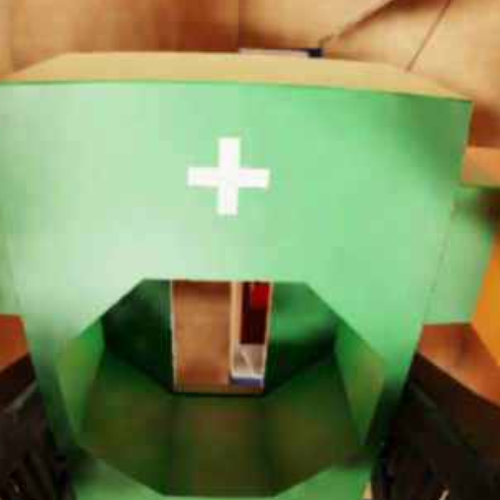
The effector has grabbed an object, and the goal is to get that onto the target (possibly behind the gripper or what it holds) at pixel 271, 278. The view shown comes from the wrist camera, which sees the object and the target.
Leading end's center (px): (220, 300)
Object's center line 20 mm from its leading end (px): (220, 364)
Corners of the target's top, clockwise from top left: (242, 195), (311, 197), (295, 346), (237, 346)
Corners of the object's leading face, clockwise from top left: (65, 53), (391, 64), (322, 447), (110, 443)
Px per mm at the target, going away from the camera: 3.6
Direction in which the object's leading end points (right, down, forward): [-0.03, -0.40, 0.92]
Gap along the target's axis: 14.8 mm
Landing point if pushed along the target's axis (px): (221, 265)
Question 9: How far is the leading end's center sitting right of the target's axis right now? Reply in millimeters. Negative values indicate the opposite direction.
-11.7
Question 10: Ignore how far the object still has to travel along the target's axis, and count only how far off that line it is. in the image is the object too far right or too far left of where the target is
too far left
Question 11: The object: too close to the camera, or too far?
Too close
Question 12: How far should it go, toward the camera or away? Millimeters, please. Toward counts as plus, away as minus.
-4.5 mm
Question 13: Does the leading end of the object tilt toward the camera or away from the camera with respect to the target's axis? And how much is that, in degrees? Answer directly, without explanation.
0.9° toward
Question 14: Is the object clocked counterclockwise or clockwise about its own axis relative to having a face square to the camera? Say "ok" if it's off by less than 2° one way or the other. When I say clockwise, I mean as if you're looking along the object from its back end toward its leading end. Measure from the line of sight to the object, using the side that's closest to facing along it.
ok
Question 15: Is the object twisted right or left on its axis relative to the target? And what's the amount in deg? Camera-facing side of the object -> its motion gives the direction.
0.6° right
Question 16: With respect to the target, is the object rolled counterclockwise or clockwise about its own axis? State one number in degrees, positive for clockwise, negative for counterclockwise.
0.6
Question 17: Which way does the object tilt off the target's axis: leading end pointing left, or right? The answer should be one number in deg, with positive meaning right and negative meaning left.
-0.4
